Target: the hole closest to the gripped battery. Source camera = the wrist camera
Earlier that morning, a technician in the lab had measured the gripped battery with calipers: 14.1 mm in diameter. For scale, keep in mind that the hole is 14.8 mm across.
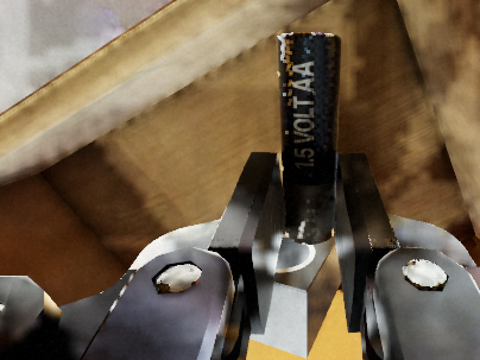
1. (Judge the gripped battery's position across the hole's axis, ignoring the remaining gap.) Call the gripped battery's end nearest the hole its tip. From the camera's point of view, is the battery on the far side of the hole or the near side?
The far side
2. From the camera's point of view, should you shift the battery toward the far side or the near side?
The near side
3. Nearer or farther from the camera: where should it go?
nearer
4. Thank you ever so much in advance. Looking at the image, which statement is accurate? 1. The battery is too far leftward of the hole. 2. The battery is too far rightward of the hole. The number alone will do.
2
